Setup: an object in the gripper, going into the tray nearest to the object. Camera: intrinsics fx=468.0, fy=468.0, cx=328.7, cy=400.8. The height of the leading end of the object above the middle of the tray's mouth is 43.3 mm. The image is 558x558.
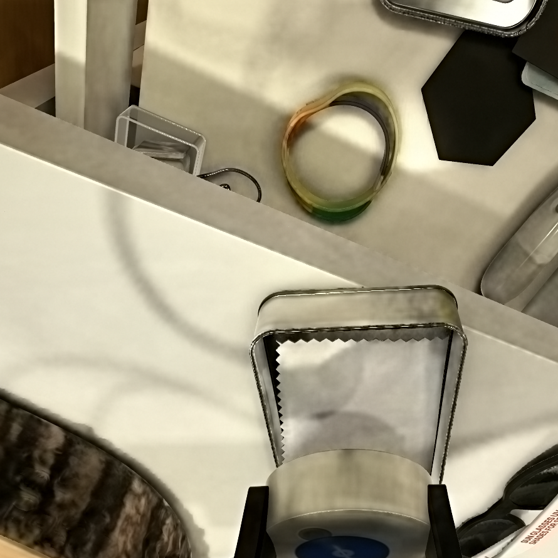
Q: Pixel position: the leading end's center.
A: (348, 491)

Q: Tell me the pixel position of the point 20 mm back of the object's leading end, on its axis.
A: (349, 549)

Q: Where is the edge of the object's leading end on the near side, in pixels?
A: (346, 446)

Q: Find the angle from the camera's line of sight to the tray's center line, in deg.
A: 53°

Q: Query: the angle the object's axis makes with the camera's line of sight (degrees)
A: 63°

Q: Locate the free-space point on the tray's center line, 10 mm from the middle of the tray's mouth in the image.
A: (360, 477)

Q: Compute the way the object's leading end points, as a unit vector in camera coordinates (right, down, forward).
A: [0.00, -0.79, 0.62]

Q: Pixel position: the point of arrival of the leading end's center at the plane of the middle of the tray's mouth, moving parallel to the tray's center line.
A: (348, 400)

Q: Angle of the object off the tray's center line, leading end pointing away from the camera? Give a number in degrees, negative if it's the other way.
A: -6

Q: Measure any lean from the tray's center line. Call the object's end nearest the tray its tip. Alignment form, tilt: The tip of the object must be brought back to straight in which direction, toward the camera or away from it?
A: The tip must be brought back 6° away from the camera.

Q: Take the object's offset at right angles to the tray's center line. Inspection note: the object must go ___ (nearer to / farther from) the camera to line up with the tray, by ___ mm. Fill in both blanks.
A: Farther from, 39.5 mm

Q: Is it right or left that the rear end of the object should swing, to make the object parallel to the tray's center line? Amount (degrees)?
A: left, 1°
